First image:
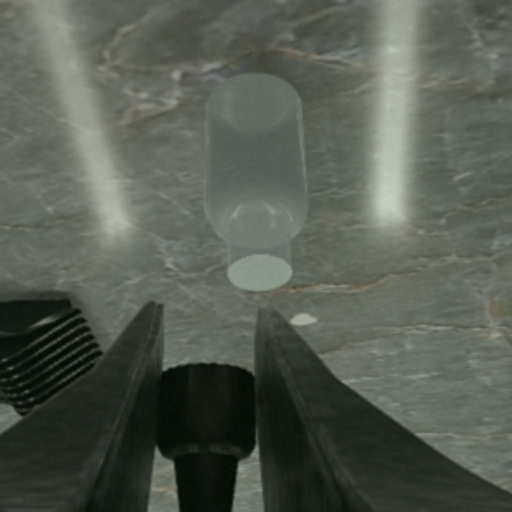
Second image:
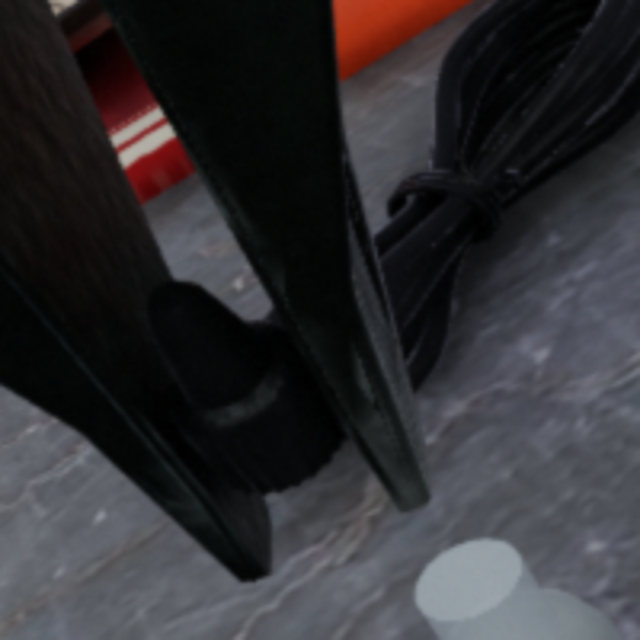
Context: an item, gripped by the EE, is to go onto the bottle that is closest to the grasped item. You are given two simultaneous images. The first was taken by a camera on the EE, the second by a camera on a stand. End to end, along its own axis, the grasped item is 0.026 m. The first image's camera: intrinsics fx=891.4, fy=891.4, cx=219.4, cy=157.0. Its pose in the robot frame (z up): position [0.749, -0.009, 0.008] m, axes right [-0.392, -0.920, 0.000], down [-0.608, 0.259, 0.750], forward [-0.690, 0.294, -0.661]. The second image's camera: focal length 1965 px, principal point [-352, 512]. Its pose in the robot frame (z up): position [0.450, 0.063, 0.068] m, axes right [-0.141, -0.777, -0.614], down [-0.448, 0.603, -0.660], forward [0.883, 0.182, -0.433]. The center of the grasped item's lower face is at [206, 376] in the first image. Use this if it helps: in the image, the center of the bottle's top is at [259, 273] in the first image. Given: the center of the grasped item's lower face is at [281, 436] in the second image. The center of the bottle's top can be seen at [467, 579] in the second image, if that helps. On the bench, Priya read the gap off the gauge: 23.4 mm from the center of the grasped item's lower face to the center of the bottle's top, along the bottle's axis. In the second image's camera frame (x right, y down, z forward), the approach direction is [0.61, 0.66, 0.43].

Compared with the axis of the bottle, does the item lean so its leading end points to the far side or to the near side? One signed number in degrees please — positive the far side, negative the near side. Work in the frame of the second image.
11
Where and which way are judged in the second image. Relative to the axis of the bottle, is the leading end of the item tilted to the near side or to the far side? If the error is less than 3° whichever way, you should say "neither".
Far side
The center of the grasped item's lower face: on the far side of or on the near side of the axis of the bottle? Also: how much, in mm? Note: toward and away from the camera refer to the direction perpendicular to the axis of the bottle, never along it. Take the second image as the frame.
Far side, 8 mm
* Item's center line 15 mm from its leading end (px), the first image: [205, 475]
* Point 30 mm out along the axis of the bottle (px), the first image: [265, 431]
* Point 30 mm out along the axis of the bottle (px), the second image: [339, 389]
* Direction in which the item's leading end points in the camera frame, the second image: [0.64, 0.52, 0.57]
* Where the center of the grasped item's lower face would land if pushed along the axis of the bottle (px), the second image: [379, 576]
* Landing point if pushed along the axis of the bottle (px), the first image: [207, 255]
